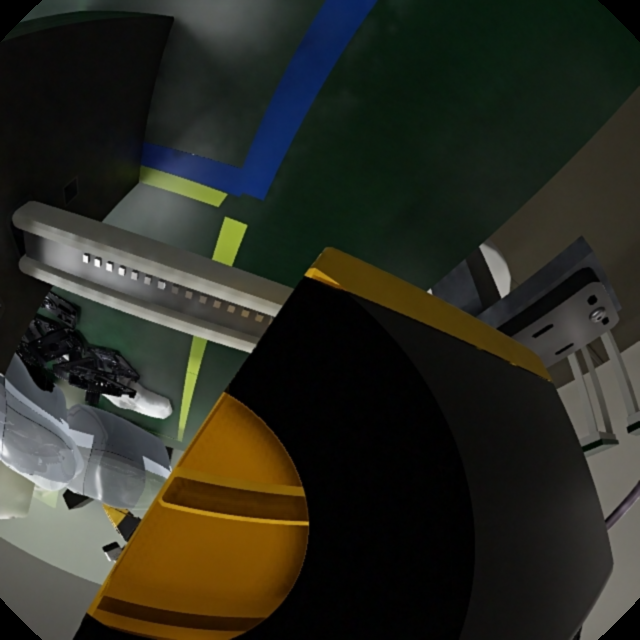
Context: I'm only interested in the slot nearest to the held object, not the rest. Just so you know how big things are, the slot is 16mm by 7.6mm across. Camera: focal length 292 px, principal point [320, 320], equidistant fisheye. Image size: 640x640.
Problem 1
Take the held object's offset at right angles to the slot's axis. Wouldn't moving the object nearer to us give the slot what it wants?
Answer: No
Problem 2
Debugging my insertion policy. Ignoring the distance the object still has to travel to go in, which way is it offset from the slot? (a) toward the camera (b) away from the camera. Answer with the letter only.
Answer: a
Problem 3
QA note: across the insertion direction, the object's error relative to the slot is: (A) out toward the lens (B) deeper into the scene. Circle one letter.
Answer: A
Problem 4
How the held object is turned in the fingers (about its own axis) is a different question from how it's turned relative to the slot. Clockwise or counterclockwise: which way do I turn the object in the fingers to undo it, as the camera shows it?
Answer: counterclockwise
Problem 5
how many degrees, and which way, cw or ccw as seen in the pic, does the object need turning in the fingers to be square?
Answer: 10° ccw
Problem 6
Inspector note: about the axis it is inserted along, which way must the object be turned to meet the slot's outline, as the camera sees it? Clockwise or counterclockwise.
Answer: counterclockwise
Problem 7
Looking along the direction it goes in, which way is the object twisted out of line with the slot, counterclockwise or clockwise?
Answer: It's twisted 12° clockwise out of line.
